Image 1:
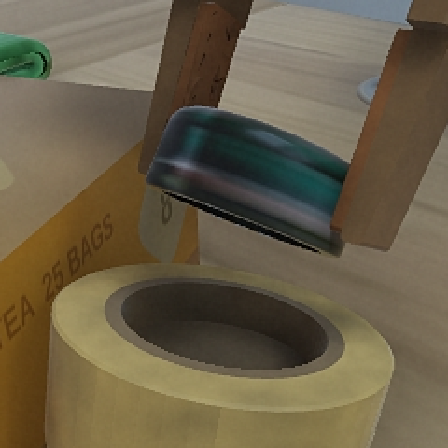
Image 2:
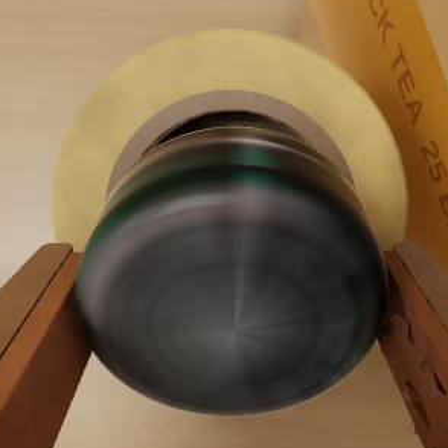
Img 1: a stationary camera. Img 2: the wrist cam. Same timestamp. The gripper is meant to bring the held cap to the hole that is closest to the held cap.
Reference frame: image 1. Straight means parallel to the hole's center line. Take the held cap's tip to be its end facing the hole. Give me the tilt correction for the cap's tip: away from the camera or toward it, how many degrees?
Away from the camera, 17°
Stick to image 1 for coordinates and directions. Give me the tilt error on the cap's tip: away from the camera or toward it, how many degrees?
Toward the camera, 17°
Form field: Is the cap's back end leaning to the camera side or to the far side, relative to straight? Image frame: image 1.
The back end leans 17° to the far side.
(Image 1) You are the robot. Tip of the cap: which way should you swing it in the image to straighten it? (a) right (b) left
a
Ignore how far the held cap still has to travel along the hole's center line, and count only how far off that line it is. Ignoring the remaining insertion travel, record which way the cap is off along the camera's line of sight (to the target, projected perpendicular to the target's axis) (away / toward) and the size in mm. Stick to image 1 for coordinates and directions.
Away, 0.8 mm
